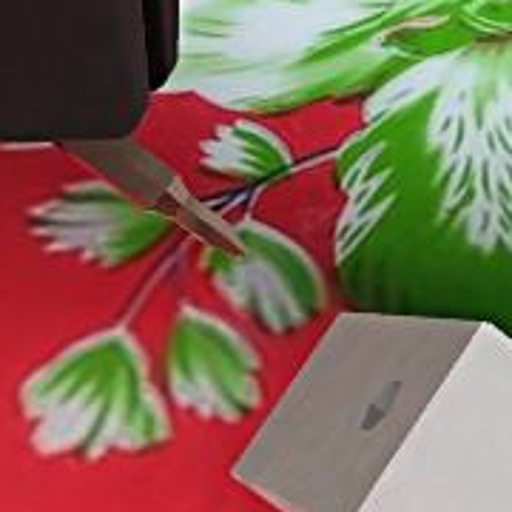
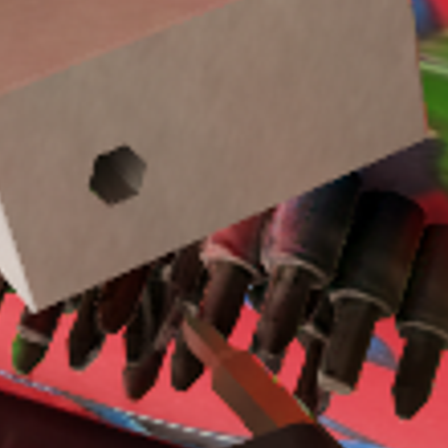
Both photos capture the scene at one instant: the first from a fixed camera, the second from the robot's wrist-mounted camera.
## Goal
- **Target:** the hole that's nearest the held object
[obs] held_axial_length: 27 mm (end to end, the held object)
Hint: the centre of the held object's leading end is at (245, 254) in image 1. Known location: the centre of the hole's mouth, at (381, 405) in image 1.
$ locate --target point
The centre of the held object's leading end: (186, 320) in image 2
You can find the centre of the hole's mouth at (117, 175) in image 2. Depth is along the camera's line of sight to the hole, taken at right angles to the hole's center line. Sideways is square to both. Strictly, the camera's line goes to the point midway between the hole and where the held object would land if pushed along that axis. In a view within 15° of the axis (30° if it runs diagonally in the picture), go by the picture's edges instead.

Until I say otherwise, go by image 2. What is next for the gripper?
Move the held object 4.1 mm right and 1.5 mm toward the camera. Then push it straight in.
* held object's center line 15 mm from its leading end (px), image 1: (102, 149)
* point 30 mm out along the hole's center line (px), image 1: (112, 206)
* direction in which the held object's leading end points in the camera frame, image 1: [0.76, 0.59, 0.26]
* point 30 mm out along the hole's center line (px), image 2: (280, 341)
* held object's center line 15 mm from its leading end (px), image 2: (274, 415)
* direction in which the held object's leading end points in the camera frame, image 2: [-0.48, -0.50, 0.72]
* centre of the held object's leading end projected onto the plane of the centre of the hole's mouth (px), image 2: (93, 219)
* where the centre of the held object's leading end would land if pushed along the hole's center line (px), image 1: (412, 379)
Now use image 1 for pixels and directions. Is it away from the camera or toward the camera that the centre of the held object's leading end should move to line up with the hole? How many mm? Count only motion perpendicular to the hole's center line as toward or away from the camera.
away, 2.7 mm
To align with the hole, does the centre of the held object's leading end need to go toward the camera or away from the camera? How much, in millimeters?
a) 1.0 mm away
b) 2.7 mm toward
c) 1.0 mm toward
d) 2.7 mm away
d
